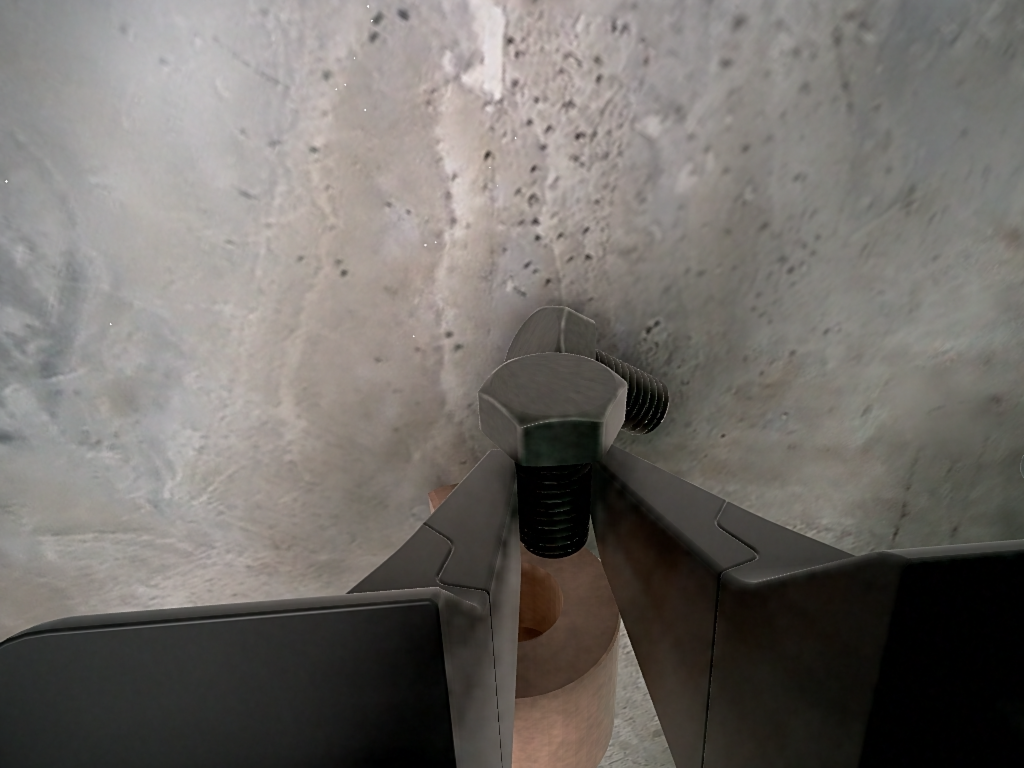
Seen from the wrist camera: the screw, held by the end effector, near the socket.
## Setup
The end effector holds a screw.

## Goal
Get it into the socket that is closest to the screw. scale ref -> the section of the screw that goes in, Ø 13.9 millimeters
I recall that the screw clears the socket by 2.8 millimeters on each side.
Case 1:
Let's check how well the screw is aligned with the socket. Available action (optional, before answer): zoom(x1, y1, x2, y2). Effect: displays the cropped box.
zoom(380, 300, 740, 660)
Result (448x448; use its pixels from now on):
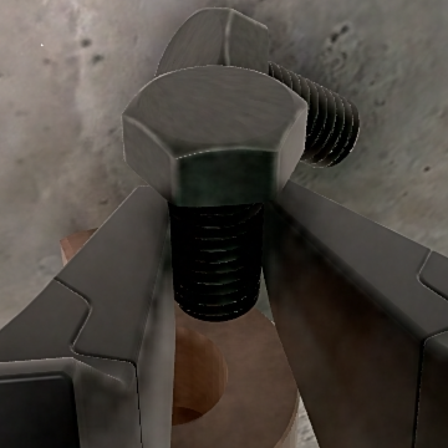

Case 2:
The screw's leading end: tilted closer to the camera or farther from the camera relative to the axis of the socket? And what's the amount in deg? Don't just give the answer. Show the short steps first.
If it were straight, the screw would be seen about 46° from end-on
It's seen about 45° from end-on
Its tail end leans 46 - 45 = 1° closer to the camera, so its leading end points farther from the camera
Answer: 1 degree farther

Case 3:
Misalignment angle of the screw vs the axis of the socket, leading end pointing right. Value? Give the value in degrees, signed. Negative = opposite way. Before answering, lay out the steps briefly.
Leading end at (216, 292)
30 mm back along its center line: (216, 126)
If it were straight, that would be at (213, 124)
The difference has a component of 3.2 px right
At about 7.57 px/mm, that's 3.2 / 7.57 = 0.4 mm
Its tail end leans asin(0.4 / 30) = 1° that way, so its leading end points left
Answer: -1

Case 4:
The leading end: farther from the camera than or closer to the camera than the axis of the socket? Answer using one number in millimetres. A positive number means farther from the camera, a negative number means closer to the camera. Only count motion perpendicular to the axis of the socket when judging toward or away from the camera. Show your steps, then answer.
Leading end at (216, 292), socket at (166, 372)
Gap along the axis ≈ 13.8 mm
Pushed straight in, it lands at (217, 356)
Its miss has a component of 14.8 px farther from the camera
Scale that way ≈ 4.99 px/mm
Offset = 14.8 / 4.99 = 3.0 mm
Answer: 3.0

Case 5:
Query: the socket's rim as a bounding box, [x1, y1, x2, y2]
[105, 326, 228, 426]

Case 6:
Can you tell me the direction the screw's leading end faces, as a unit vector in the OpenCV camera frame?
[0.03, 0.86, 0.50]
